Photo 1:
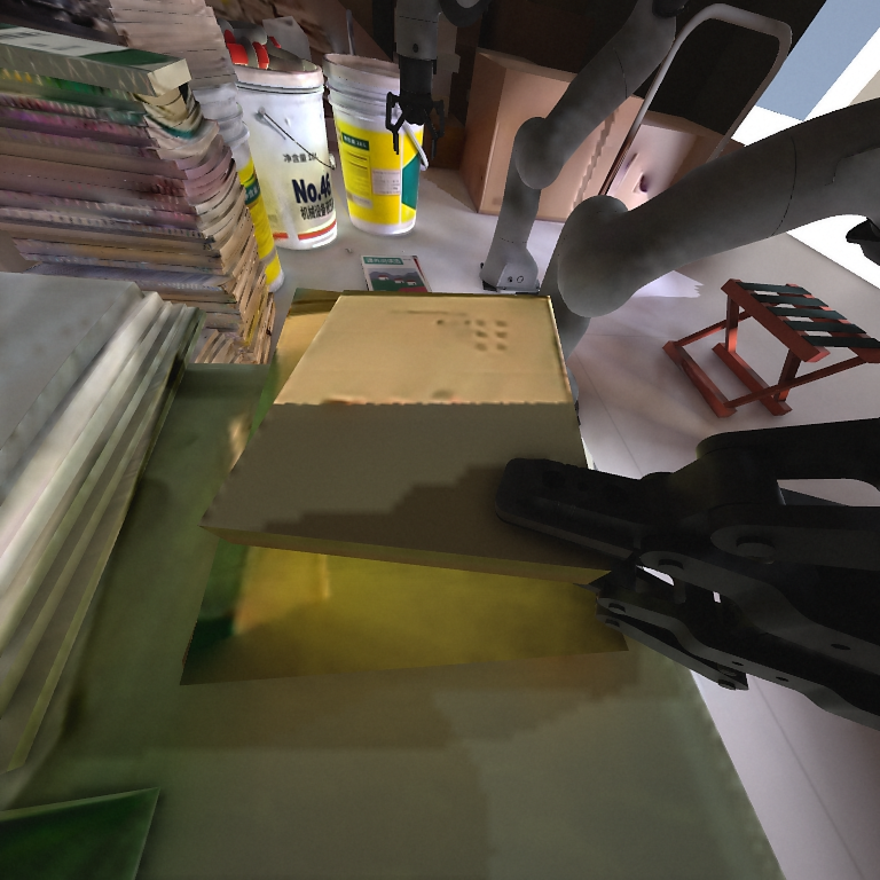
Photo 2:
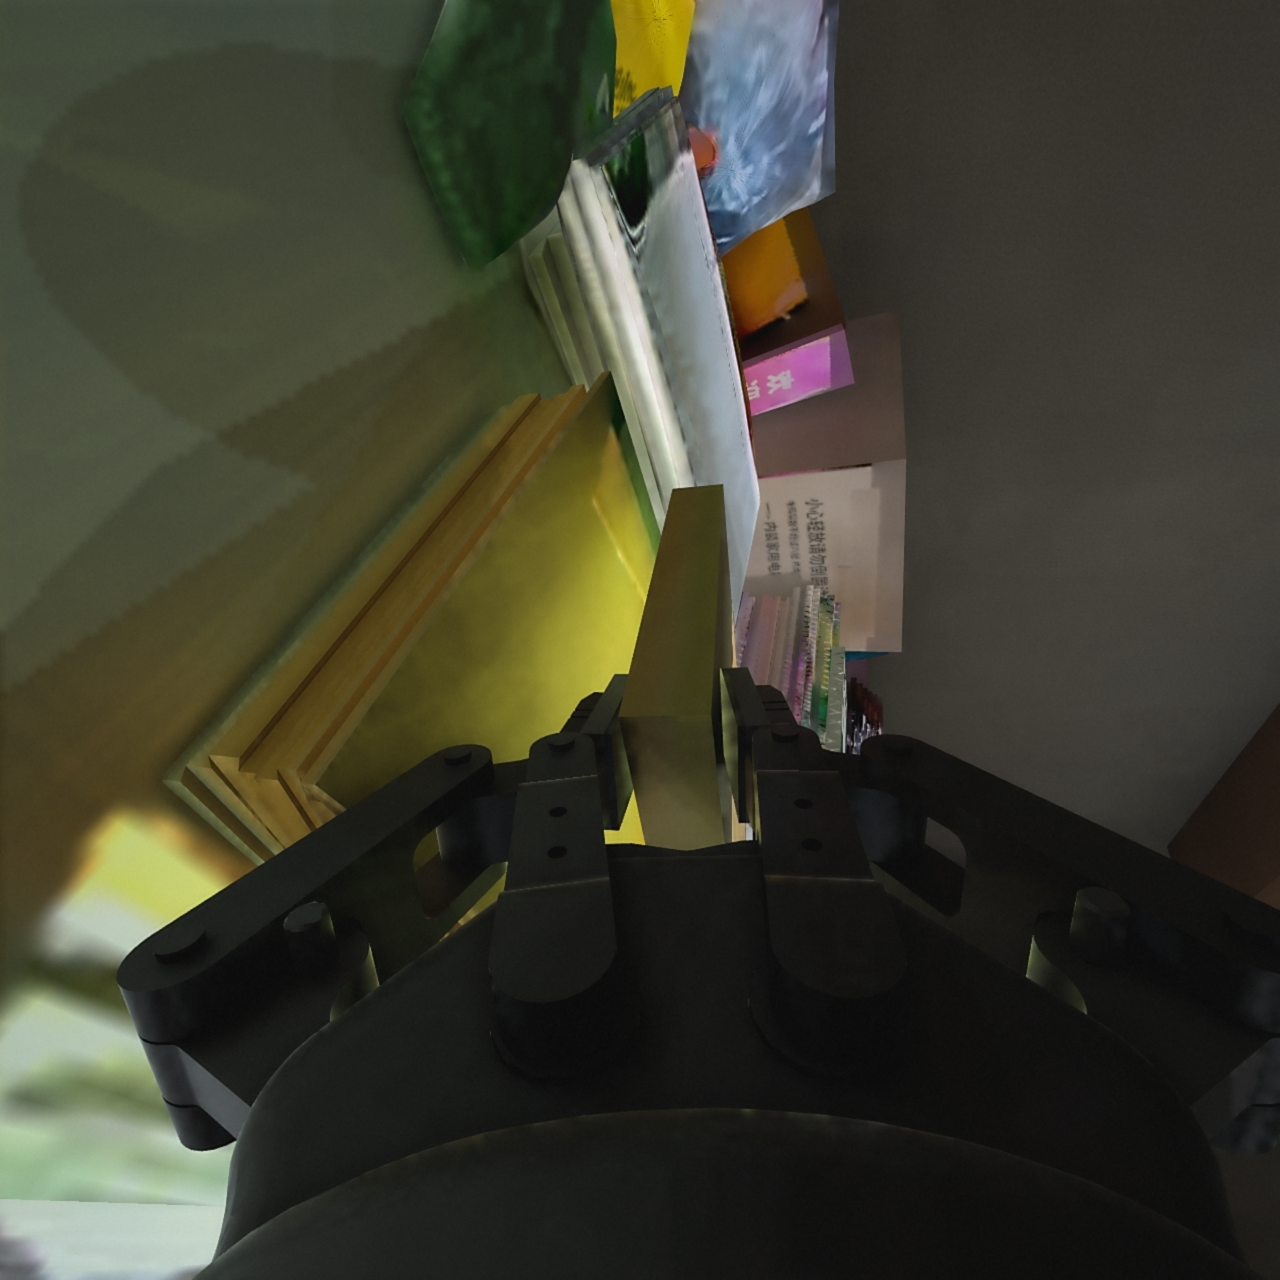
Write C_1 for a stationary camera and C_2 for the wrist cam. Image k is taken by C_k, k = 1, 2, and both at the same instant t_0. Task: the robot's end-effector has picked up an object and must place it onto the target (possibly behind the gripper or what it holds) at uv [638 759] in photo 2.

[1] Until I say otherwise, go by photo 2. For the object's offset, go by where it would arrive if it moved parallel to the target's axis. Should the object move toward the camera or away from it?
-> away

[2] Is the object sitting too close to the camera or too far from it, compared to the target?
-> Too close

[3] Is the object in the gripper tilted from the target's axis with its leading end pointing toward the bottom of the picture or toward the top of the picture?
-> down

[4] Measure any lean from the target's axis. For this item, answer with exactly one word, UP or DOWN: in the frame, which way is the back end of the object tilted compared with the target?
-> UP

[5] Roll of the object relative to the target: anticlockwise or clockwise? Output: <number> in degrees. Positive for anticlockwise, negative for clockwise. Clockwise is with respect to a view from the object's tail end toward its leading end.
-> -11

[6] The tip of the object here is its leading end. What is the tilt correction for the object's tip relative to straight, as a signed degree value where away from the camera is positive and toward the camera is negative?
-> +9°

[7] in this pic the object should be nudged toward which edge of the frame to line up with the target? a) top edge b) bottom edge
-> a

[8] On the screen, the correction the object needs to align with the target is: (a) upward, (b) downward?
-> (a) upward
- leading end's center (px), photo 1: (428, 402)
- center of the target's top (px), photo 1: (412, 414)
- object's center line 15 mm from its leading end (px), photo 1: (426, 380)
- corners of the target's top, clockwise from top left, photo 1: (295, 287), (508, 305), (628, 648), (153, 707)
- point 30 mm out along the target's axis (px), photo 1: (415, 378)
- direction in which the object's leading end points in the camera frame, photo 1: [0.03, 0.61, 0.79]
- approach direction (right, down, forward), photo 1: [-0.14, 0.54, 0.83]
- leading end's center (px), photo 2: (682, 765)
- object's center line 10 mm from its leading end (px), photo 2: (710, 765)
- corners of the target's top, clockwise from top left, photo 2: (611, 350), (723, 751), (659, 1090), (316, 788)
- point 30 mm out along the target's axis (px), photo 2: (713, 765)
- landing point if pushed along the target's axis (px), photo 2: (627, 761)
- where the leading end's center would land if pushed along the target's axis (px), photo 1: (424, 426)

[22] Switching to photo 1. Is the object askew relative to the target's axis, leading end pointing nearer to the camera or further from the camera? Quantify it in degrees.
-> nearer, 4°

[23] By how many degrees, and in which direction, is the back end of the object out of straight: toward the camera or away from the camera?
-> 4°, away from the camera
